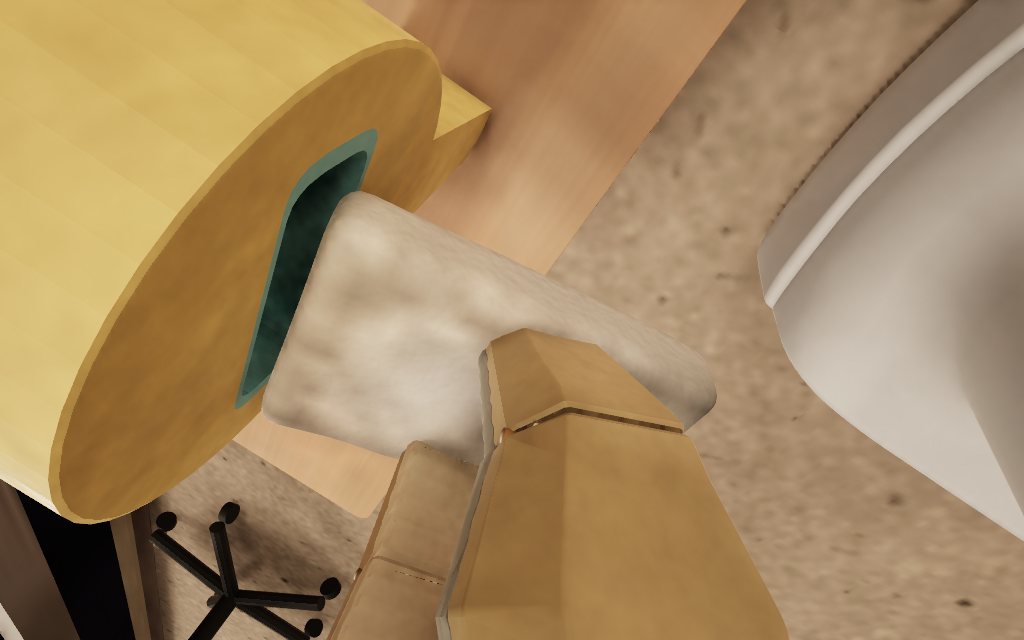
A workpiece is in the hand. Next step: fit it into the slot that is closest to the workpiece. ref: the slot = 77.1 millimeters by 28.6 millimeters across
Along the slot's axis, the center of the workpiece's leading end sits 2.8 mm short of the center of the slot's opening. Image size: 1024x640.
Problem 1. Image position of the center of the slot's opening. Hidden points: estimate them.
[298, 287]

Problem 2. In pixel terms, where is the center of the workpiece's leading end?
[295, 310]

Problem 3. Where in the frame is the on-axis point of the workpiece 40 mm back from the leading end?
[444, 364]

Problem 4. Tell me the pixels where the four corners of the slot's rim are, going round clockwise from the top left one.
[295, 190], [374, 141], [300, 344], [236, 406]

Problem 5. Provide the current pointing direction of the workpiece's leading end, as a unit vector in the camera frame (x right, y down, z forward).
[-0.88, -0.36, -0.32]

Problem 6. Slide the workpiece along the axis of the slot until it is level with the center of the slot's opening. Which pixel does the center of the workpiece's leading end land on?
[285, 304]

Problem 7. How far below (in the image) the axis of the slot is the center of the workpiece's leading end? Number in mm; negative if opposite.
5

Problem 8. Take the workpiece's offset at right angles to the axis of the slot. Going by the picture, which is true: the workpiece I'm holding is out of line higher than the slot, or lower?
lower

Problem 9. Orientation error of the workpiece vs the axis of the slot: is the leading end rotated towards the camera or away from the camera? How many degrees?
towards, 13°

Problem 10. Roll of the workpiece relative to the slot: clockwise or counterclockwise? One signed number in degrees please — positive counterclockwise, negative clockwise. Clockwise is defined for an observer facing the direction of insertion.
-4

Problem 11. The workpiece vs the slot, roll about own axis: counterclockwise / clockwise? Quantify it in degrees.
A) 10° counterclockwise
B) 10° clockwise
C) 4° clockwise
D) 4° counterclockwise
C

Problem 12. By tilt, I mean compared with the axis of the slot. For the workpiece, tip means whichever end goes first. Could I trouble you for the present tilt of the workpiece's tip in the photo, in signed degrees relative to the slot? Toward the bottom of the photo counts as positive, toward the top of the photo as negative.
+14°

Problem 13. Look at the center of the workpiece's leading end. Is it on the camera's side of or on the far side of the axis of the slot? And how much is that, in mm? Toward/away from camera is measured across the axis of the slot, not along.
0 mm

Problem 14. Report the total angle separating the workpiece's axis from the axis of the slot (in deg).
19°
